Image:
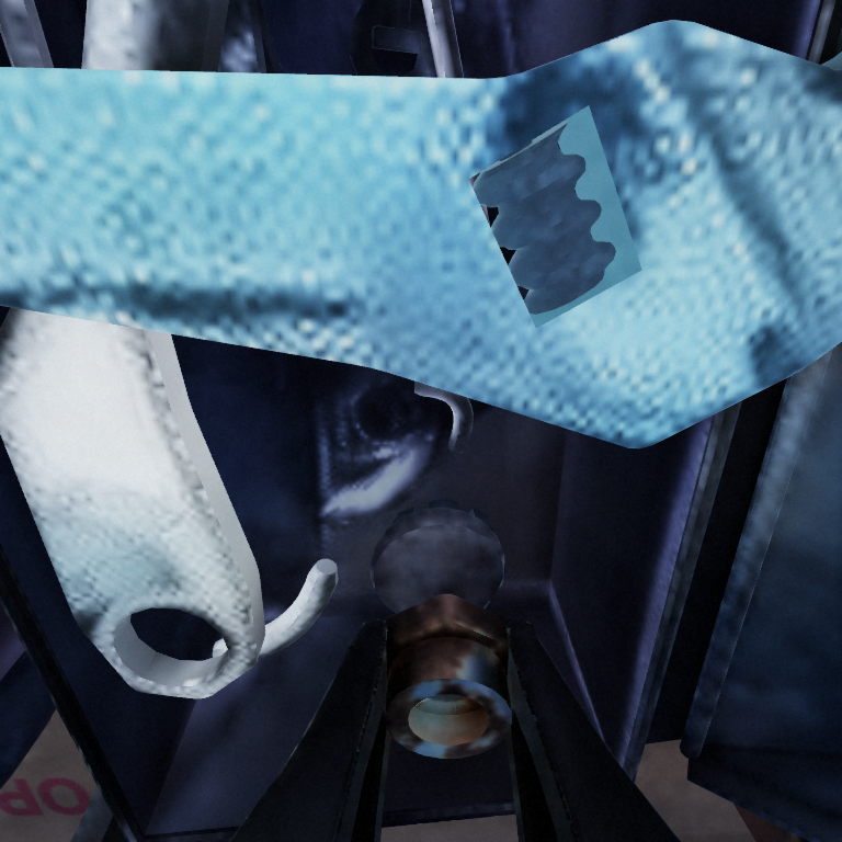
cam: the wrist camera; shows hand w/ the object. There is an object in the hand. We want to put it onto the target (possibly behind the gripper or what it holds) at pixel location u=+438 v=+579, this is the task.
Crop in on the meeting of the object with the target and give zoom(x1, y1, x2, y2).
zoom(300, 500, 580, 780)
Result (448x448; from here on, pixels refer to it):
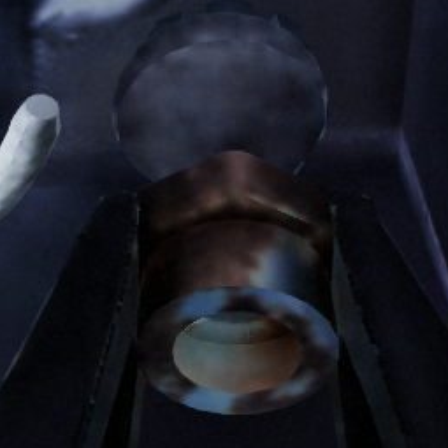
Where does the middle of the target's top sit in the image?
(221, 127)
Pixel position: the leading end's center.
(233, 227)
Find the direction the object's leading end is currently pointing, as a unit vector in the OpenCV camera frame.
[0.02, -0.43, 0.90]
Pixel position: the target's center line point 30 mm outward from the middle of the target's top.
(246, 331)
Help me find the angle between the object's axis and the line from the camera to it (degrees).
50.4
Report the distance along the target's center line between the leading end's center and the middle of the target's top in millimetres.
15 mm
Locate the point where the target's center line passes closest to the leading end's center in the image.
(232, 216)
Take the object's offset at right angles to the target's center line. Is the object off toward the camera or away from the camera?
away from the camera
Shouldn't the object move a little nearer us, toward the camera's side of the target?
Yes
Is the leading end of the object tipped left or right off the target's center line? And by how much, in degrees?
4.3° right
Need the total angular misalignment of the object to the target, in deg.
4.3
